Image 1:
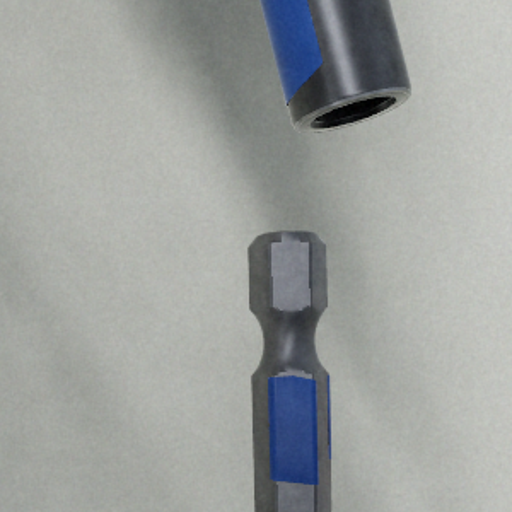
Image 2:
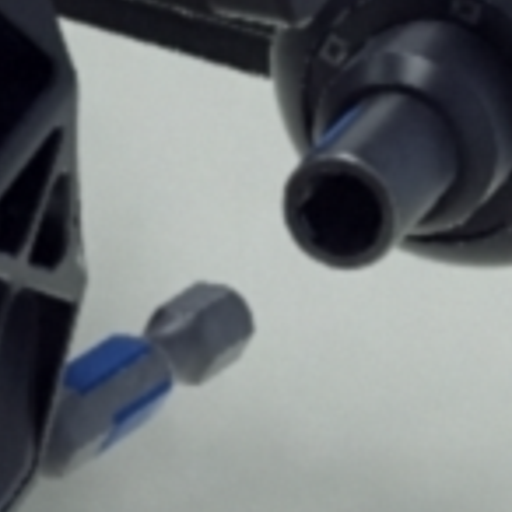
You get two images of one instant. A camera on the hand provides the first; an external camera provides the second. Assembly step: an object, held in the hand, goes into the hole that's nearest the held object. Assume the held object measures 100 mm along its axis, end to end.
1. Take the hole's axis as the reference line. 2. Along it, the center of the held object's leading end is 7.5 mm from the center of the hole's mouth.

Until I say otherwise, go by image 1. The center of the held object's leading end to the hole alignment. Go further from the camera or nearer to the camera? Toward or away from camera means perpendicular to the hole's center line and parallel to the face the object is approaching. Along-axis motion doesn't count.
nearer
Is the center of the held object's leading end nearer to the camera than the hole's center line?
no
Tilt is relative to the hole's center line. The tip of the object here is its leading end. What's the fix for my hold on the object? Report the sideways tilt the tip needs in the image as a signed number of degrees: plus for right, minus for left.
-13°
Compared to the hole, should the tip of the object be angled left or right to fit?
Left.
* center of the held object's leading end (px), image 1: (286, 233)
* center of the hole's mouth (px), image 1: (353, 112)
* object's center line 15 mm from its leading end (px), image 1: (290, 399)
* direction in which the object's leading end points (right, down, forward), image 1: [-0.03, -1.00, -0.08]
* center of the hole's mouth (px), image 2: (339, 214)
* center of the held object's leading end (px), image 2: (225, 315)
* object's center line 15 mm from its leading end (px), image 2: (118, 386)
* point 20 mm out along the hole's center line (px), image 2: (254, 305)
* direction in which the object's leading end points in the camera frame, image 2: [0.48, -0.36, 0.80]
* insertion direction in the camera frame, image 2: [0.28, -0.37, 0.89]
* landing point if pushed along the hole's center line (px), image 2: (258, 281)
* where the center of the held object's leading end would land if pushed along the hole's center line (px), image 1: (265, 152)
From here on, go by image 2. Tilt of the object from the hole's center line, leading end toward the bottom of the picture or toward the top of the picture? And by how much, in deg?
2° up
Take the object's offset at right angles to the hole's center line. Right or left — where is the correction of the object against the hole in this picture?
Right
